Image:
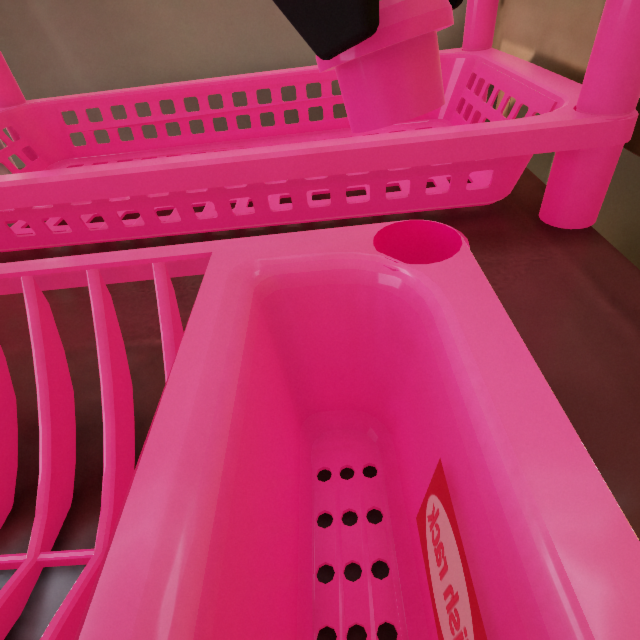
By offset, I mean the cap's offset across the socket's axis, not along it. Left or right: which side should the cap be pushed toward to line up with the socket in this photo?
right
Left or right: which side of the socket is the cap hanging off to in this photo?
left
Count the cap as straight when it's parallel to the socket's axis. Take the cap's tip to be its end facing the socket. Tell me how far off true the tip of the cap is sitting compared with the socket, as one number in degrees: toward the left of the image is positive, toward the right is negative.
-13°
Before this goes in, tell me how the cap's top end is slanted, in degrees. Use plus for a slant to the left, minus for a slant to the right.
+13°
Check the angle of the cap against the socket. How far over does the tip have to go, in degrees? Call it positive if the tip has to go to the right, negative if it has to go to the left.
-13°
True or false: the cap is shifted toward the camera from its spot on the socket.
False
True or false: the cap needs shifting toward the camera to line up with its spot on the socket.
True
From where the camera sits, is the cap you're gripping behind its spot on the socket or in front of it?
Behind
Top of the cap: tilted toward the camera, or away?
Away
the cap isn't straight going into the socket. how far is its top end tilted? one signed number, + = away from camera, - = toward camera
+9°
